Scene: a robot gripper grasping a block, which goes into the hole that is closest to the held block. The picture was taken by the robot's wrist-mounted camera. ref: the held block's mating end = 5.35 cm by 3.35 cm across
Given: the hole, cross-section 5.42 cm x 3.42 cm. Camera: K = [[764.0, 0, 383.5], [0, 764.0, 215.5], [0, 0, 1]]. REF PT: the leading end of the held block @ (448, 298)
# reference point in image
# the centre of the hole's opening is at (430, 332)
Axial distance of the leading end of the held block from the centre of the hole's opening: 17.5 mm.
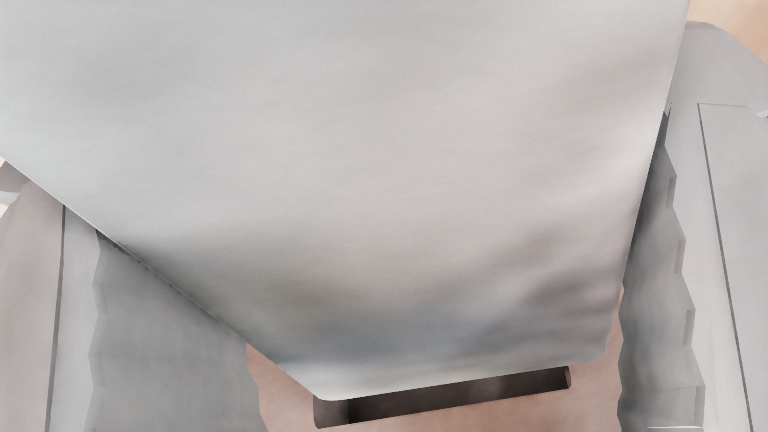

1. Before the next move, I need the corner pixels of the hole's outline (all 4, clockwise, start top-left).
(309, 285), (540, 241), (573, 387), (313, 429)
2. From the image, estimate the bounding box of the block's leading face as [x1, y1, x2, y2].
[316, 200, 601, 403]
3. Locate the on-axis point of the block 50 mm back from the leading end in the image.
(406, 182)
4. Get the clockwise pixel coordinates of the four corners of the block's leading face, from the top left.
(316, 244), (563, 200), (601, 362), (327, 403)
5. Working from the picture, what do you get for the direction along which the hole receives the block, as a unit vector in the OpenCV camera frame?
[0.24, 0.52, 0.82]
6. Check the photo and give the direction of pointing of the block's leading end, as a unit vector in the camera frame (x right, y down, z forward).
[0.19, 0.42, 0.89]
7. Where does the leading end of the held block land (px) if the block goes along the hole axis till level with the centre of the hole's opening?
(462, 333)
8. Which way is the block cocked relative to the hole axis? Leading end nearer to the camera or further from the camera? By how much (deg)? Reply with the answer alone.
Further, 7 deg
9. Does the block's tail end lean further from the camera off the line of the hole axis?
No
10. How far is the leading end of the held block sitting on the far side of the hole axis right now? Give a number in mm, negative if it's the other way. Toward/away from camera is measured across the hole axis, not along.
-3.2
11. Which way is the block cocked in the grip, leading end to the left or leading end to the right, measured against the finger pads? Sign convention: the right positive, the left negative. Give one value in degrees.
+1
